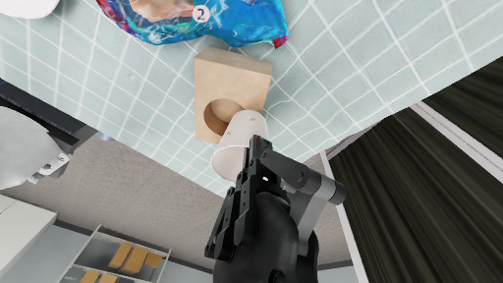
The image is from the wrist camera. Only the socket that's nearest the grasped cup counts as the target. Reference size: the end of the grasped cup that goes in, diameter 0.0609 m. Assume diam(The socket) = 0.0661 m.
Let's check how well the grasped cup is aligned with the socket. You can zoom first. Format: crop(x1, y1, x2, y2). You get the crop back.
crop(190, 50, 340, 200)
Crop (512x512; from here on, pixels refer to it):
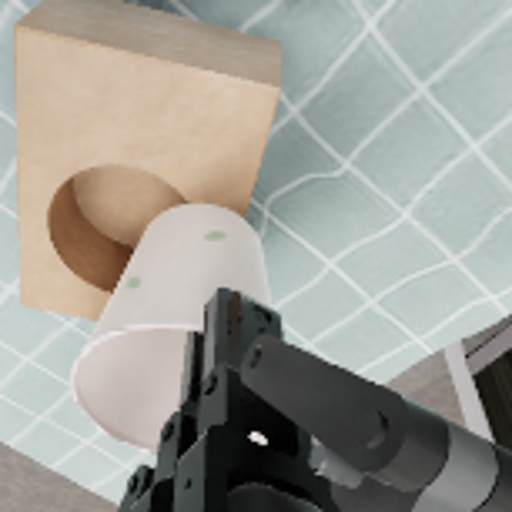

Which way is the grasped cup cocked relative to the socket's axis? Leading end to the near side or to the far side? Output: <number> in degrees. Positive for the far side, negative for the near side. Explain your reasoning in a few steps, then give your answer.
Leading end at [202, 251]
50 mm back along its center line: [188, 338]
If it were straight, that would be at [187, 331]
The difference has a component of 7.6 px to the far side
At about 2.02 px/mm, that's 7.6 / 2.02 = 3.8 mm
Its tail end leans asin(3.8 / 50) = 4° that way, so its leading end points to the near side
Final answer: -4

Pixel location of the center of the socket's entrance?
[124, 236]

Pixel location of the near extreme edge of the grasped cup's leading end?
[218, 204]

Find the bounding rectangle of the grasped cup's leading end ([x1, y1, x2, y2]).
[142, 201, 262, 295]

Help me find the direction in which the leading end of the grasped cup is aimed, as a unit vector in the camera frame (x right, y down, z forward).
[0.09, -0.71, 0.70]

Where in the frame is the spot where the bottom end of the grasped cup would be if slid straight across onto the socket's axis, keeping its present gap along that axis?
[123, 238]

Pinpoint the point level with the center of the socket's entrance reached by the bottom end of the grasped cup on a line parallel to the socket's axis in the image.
[202, 249]
